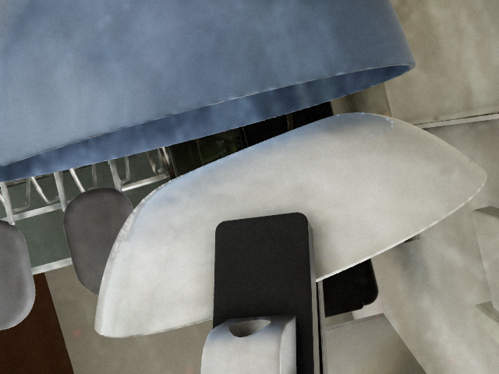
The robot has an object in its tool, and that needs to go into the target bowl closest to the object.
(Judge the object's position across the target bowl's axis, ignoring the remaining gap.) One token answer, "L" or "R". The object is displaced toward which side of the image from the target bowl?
R
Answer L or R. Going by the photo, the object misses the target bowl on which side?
R
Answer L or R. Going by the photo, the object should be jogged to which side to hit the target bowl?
L
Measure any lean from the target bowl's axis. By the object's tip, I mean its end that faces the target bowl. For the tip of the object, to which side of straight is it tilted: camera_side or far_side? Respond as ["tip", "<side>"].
["tip", "far_side"]
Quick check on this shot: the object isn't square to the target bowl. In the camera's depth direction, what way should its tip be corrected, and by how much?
Toward the camera, 2.1°
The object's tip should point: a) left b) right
b
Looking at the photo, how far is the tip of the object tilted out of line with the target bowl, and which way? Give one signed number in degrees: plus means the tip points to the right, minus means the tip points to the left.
-7.2°
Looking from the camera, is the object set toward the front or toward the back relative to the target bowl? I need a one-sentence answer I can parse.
It is set toward the front.
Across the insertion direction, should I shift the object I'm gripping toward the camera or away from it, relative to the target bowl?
I should shift it away from the camera.
